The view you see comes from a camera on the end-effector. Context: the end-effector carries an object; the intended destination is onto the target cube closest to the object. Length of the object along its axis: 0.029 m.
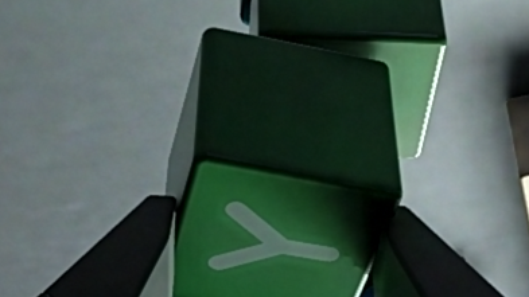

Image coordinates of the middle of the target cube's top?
(344,101)
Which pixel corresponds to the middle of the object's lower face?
(276,112)
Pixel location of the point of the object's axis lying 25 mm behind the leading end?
(276,226)
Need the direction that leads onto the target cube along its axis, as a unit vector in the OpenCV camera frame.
[-0.06, -0.74, 0.67]
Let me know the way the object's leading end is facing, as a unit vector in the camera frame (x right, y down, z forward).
[-0.05, -0.65, 0.76]
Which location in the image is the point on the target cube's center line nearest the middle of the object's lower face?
(345,112)
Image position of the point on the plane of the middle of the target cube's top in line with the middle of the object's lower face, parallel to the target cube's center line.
(276,100)
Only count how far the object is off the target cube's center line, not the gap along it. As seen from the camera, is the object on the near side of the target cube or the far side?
near
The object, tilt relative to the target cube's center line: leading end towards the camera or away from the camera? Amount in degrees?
away, 8 degrees
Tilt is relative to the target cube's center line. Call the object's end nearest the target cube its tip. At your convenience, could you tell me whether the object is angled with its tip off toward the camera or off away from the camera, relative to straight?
Away
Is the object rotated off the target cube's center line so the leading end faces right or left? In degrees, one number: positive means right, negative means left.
0
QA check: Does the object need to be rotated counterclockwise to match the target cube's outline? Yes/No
Yes
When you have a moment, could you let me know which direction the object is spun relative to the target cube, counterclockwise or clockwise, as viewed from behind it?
Clockwise
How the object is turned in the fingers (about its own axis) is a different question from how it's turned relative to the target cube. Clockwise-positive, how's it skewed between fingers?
+11°
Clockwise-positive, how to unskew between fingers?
-11°
